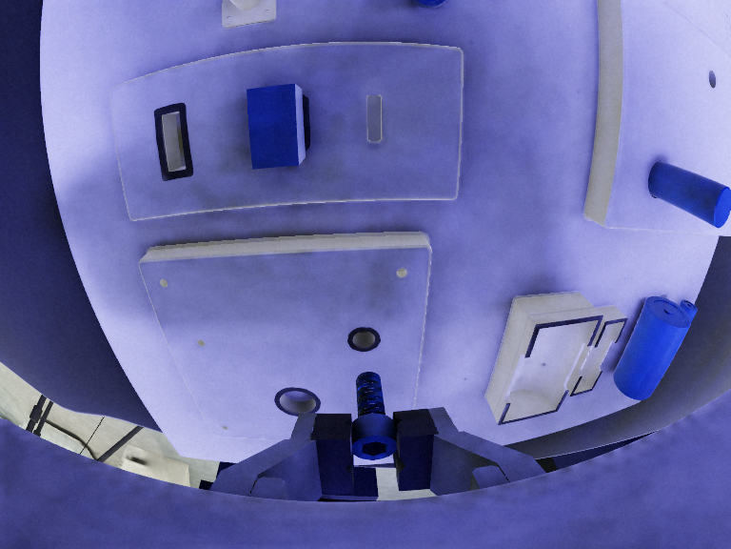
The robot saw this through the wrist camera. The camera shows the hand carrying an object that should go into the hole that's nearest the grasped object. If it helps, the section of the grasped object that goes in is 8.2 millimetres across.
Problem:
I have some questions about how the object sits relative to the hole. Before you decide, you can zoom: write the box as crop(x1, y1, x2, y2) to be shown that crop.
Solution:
crop(260, 250, 470, 460)
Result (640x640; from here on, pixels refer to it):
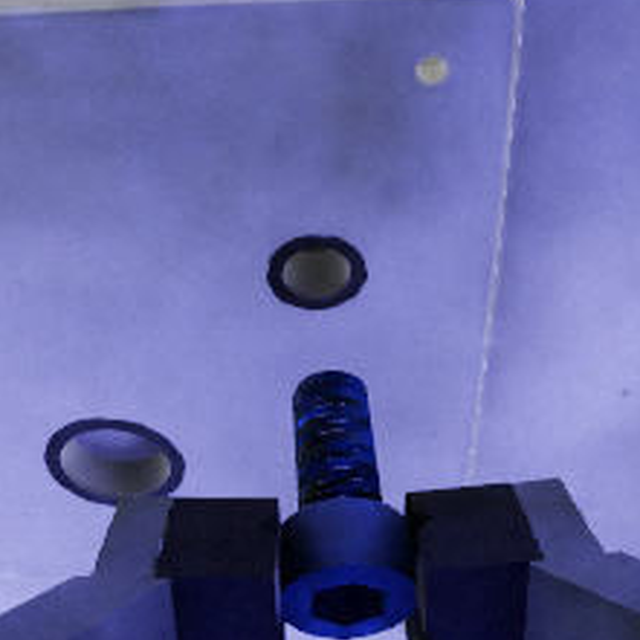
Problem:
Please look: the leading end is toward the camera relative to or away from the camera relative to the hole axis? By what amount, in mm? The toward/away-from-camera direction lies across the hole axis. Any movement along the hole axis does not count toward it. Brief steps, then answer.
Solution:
Leading end at (329, 393), hole at (316, 273)
Gap along the axis ≈ 23.0 mm
Pushed straight in, it lands at (316, 263)
Its miss has a component of 10.6 px toward the camera
Scale that way ≈ 5.98 px/mm
Offset = 10.6 / 5.98 = 1.8 mm
Final answer: Toward, 1.8 mm
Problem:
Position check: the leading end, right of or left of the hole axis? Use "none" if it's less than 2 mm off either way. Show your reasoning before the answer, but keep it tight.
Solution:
Leading end at (329, 393), hole at (316, 273)
Gap along the axis ≈ 23.0 mm
Pushed straight in, it lands at (316, 263)
Its miss has a component of 1.1 px right
Scale that way ≈ 7.79 px/mm
Offset = 1.1 / 7.79 = 0.1 mm
Final answer: none
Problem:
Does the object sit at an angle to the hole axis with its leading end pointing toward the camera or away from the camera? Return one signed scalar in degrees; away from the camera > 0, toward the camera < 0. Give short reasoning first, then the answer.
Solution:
If it were straight, the object would be seen about 47° from end-on
It's seen about 44° from end-on
Its rear end leans 47 - 44 = 3° toward the camera, so its leading end points away from the camera
Final answer: 3
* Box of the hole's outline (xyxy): [282, 247, 350, 299]
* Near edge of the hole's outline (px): (314, 247)
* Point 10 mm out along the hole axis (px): (321, 326)
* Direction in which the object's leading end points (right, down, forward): [-0.05, -0.43, 0.90]
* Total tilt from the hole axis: 2°
